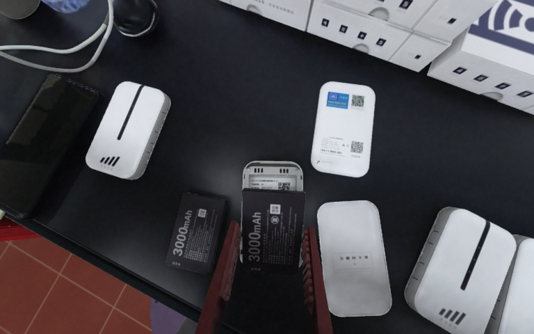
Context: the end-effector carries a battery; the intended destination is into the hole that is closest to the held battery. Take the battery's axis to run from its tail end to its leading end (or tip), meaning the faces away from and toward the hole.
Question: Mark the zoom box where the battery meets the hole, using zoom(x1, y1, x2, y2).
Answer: zoom(170, 140, 360, 330)
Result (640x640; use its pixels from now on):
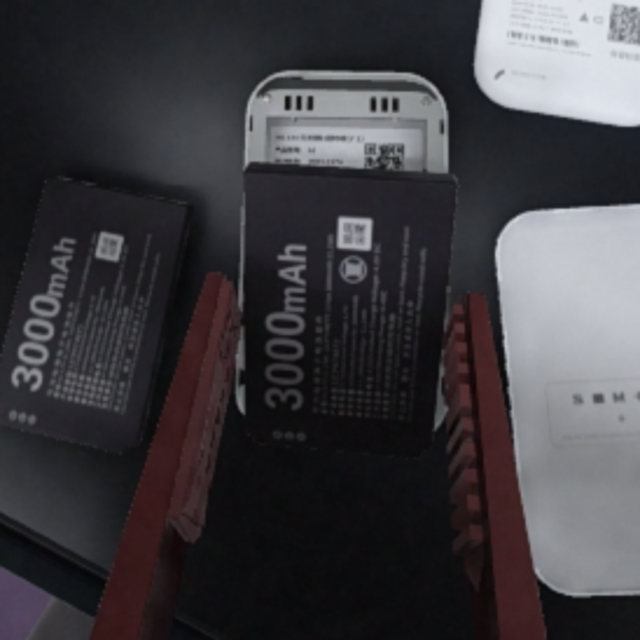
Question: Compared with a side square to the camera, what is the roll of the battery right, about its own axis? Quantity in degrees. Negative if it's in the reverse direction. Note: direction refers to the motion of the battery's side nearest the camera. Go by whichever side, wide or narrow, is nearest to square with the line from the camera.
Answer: -1.2
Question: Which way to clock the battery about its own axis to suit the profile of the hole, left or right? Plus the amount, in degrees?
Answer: Left, 2.0°
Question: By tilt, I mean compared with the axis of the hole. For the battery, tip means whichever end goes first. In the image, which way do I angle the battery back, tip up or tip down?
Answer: Tip down
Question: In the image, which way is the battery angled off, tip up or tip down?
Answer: Tip up
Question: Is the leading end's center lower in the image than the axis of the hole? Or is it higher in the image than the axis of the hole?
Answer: Lower
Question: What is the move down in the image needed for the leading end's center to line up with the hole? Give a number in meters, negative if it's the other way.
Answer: -0.0112
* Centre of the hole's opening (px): (343,247)
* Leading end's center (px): (343,307)
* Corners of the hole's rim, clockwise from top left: (264,115), (428,117), (429,390), (254,383)
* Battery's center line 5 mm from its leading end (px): (342,319)
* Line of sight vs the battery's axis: 35.3°
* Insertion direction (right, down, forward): [0.04, 0.14, 0.99]
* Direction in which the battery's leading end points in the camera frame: [0.07, -0.24, 0.97]
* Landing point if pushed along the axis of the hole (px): (344,286)
